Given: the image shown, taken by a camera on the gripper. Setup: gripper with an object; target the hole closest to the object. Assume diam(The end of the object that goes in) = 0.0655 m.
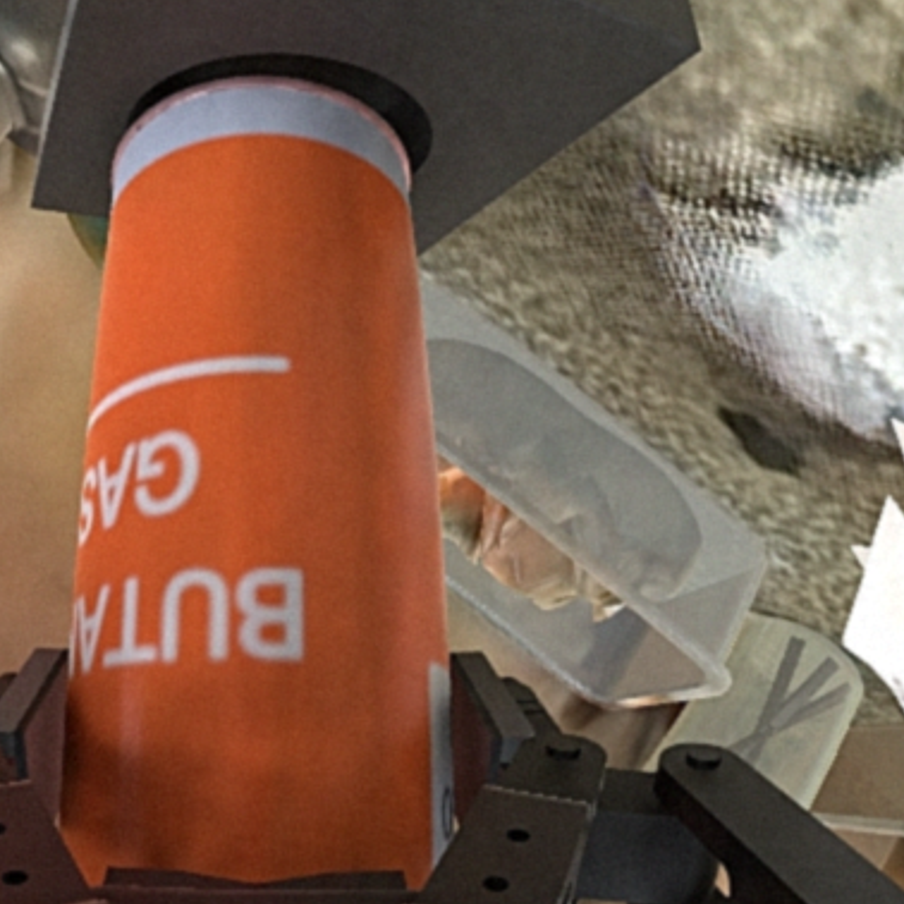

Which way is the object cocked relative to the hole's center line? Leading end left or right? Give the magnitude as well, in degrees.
left, 2 degrees
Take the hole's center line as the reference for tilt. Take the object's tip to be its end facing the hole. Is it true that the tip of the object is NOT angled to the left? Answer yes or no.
no
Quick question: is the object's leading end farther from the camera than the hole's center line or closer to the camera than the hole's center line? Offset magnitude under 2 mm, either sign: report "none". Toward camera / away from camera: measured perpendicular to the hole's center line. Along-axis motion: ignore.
farther
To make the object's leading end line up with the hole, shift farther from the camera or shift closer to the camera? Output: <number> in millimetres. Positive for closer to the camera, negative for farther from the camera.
5.1
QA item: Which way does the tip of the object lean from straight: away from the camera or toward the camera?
The tip leans 14° away from the camera.
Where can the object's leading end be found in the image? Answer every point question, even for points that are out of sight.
(260, 182)
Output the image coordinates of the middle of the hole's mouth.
(279, 142)
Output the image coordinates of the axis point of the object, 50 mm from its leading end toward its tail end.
(260, 379)
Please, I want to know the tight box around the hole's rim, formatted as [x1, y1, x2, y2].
[127, 53, 432, 209]
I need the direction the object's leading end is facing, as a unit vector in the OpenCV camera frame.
[0.02, -0.91, 0.41]
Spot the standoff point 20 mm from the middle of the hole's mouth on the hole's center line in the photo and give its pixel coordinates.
(278, 223)
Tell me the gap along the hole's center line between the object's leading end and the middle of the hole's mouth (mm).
7.6 mm
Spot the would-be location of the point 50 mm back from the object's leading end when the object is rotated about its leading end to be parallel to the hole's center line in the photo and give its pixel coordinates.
(253, 400)
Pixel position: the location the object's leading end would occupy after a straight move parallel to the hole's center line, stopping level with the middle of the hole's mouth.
(261, 153)
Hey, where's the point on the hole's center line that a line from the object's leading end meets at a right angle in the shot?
(279, 172)
